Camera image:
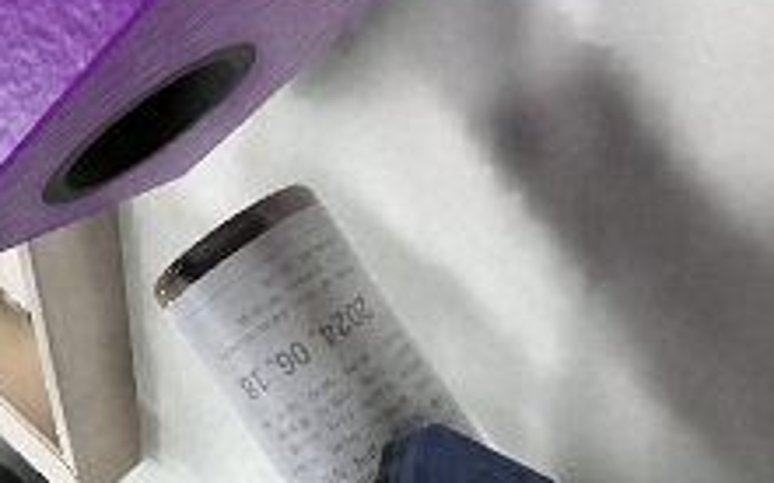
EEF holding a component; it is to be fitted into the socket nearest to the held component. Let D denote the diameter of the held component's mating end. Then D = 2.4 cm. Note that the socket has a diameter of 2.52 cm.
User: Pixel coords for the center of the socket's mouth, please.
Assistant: (151, 127)

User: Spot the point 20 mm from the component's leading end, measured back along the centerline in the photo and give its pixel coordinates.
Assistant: (318, 366)

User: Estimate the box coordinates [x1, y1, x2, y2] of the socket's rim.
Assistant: [62, 59, 237, 191]

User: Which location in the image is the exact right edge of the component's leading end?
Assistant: (304, 179)

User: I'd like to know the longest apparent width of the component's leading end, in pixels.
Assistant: 190

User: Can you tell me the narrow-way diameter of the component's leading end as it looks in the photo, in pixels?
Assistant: 25

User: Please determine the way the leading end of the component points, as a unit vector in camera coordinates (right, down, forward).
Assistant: [-0.57, -0.82, -0.10]

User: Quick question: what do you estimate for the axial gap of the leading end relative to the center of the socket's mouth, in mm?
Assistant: 14.9

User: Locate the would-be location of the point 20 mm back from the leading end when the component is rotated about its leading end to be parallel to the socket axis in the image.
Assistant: (320, 365)

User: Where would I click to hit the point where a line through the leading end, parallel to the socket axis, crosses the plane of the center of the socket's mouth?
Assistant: (154, 131)

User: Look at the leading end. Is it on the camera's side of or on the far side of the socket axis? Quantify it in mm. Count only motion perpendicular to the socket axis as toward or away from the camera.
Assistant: 2.5 mm to the far side

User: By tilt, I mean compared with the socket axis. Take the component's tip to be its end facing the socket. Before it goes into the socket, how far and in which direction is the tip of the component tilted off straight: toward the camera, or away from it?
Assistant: 3° away from the camera

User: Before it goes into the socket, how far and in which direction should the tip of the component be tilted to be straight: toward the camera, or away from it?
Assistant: 3° toward the camera
